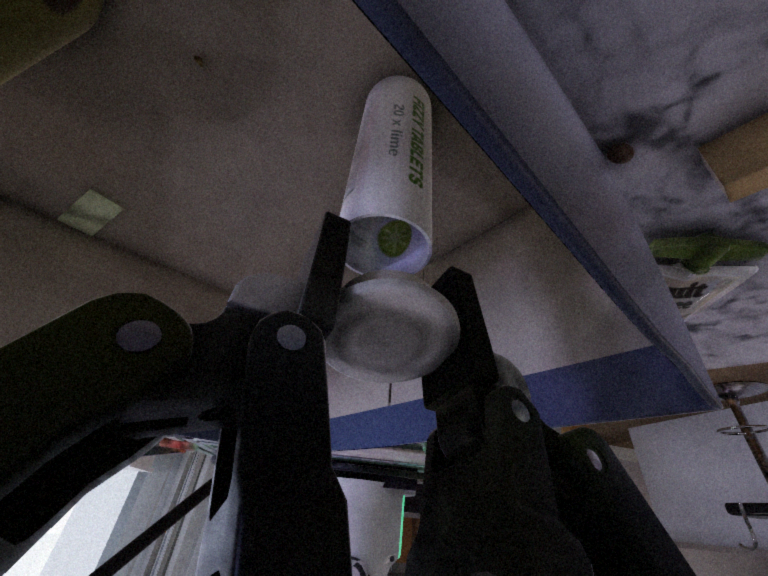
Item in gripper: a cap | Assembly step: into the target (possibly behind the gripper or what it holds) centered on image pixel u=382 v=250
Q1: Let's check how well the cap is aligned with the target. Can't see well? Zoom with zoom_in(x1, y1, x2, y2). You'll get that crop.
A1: zoom_in(290, 130, 520, 360)
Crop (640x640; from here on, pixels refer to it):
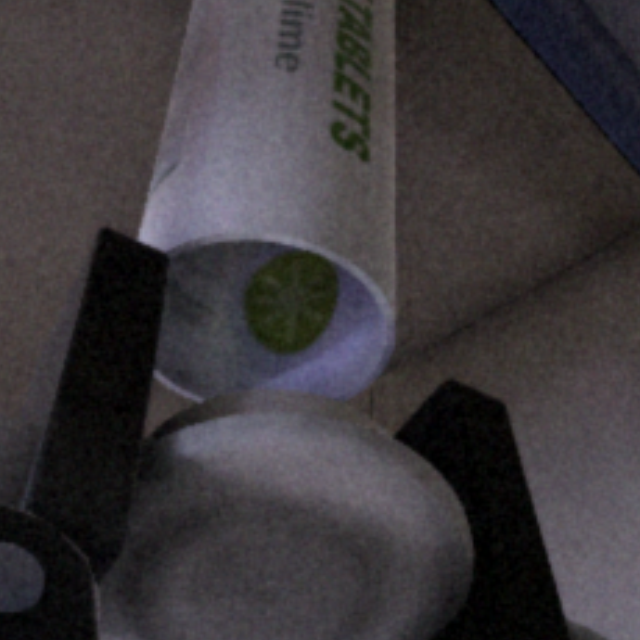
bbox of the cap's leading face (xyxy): [124, 389, 411, 597]
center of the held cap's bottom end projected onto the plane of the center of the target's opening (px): [283, 334]
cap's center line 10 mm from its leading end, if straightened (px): [259, 600]

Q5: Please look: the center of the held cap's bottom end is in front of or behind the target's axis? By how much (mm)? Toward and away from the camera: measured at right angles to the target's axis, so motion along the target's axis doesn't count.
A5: in front, 1 mm

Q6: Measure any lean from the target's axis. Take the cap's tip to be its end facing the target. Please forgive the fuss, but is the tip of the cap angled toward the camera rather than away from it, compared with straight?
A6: No

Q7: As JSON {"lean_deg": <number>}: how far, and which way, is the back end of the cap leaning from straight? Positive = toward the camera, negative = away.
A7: {"lean_deg": 15.9}
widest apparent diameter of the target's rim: 257 px
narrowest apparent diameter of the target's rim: 168 px
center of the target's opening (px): [258, 335]
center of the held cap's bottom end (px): [267, 503]

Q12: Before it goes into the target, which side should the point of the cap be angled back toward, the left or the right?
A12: It should be angled back toward the right.

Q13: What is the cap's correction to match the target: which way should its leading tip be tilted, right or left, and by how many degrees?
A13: Right, 4.9 degrees
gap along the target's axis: 21 mm

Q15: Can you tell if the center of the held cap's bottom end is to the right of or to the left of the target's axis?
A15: right
